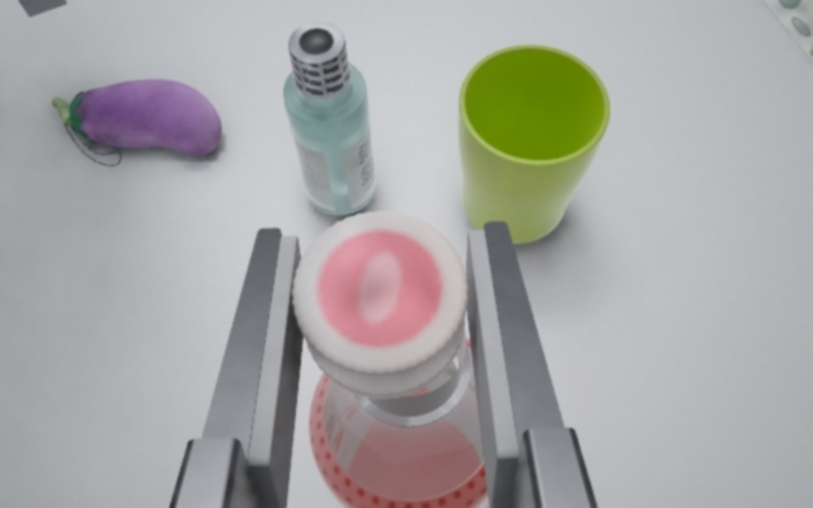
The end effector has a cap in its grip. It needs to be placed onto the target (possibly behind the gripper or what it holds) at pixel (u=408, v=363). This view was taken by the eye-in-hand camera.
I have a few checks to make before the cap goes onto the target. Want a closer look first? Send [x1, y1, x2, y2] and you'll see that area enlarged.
[170, 88, 590, 508]
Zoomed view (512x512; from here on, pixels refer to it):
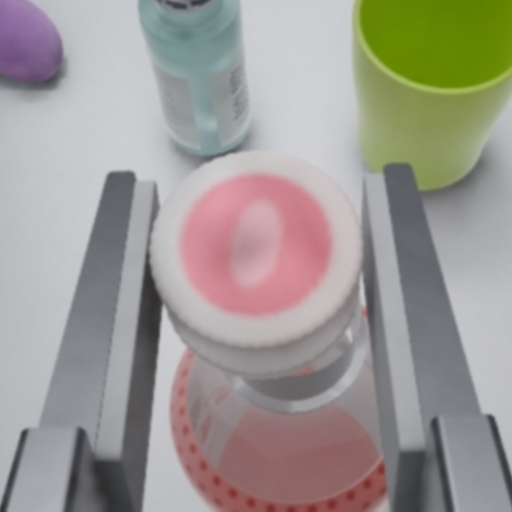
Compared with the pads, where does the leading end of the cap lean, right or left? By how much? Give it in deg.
0°
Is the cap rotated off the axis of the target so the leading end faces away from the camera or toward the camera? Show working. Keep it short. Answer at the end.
If it were straight, the cap would be seen about 22° from end-on
It's seen about 18° from end-on
Its rear end leans 22 - 18 = 4° toward the camera, so its leading end points away from the camera
So: Away
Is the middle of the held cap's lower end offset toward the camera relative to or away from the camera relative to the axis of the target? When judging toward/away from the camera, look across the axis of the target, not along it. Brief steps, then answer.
Leading end at (261, 283), target at (291, 335)
Gap along the axis ≈ 42.2 mm
Pushed straight on, it lands at (270, 362)
Its miss has a component of 25.0 px toward the camera
Scale that way ≈ 4.86 px/mm
Offset = 25.0 / 4.86 = 5.1 mm
So: Toward
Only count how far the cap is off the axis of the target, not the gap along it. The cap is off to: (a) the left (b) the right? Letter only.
a
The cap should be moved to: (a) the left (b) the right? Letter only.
b
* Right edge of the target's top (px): (367, 330)
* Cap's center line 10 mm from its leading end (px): (258, 262)
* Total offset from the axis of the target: 6.8 mm
